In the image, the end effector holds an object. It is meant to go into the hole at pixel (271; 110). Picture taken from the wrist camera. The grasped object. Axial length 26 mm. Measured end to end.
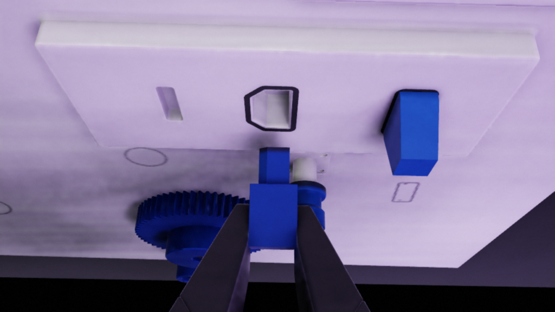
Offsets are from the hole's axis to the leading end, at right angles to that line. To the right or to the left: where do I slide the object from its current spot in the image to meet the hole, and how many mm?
To the left, 1.3 mm
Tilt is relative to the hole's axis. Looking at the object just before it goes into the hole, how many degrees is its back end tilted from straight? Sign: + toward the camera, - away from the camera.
-15°
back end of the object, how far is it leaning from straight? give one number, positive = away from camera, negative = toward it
+15°
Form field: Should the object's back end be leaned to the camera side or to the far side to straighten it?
The back end should be leaned 15° to the camera side.
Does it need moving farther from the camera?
No.
